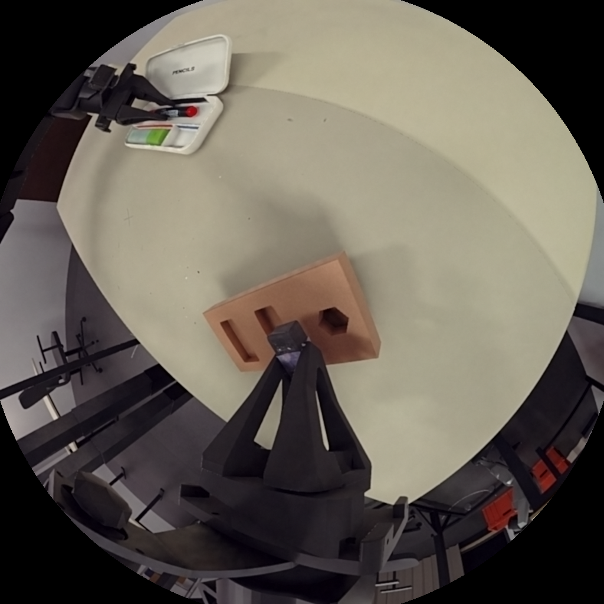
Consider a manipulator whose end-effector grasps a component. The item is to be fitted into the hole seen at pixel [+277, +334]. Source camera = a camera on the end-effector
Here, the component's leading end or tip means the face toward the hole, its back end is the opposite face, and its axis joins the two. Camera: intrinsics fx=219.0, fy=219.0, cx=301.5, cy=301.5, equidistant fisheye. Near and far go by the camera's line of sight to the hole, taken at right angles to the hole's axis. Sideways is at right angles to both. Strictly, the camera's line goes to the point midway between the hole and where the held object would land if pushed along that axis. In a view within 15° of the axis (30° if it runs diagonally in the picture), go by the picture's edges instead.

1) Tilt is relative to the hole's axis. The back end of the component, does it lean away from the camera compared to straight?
No
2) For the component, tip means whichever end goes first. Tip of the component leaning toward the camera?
No
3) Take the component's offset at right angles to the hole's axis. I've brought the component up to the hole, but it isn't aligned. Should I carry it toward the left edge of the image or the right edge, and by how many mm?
The left edge, 19.1 mm
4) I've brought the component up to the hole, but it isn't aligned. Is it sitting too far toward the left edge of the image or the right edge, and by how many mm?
The right edge, 19.1 mm
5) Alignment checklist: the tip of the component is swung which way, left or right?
left
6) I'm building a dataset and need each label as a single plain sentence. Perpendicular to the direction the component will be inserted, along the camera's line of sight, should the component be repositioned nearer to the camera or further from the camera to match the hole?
It should be repositioned further from the camera.
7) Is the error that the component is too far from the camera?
No
